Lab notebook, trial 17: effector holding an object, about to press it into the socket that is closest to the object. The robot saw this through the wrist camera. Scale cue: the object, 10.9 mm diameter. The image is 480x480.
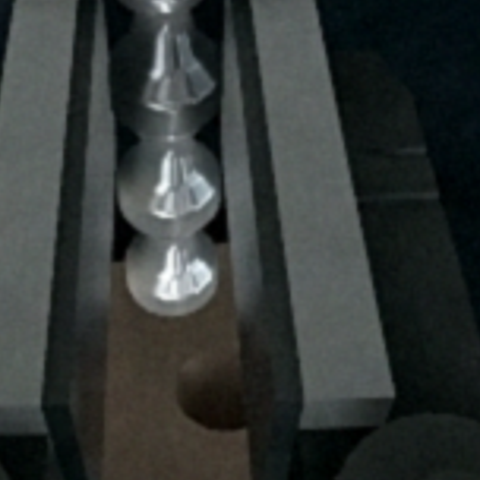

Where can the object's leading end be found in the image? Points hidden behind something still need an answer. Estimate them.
(172, 277)
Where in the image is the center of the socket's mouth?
(224, 387)
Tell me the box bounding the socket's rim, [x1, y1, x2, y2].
[174, 348, 274, 431]
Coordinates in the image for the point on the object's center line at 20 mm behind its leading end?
(168, 176)
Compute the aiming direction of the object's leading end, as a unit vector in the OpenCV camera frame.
[0.03, 0.67, 0.75]
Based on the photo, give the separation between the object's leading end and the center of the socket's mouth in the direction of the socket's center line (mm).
21.4
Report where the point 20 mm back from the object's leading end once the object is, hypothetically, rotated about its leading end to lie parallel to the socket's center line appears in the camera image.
(168, 147)
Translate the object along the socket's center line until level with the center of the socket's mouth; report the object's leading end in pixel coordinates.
(175, 389)
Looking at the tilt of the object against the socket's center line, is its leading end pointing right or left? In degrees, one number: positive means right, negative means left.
0
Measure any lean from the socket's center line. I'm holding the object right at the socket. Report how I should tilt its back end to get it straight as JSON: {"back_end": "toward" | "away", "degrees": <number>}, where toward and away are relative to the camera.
{"back_end": "away", "degrees": 12}
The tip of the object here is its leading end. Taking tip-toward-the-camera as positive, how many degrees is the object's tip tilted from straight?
-12 degrees
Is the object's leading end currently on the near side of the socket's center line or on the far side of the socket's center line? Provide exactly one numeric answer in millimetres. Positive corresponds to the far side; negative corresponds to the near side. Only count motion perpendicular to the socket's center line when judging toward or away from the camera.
-0.3
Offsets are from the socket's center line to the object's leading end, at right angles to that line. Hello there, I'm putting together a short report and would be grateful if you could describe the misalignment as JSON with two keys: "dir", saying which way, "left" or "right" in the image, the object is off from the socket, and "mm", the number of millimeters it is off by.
{"dir": "left", "mm": 6.6}
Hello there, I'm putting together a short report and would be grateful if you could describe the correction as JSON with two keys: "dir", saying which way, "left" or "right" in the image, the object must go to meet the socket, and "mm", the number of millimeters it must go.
{"dir": "right", "mm": 6.6}
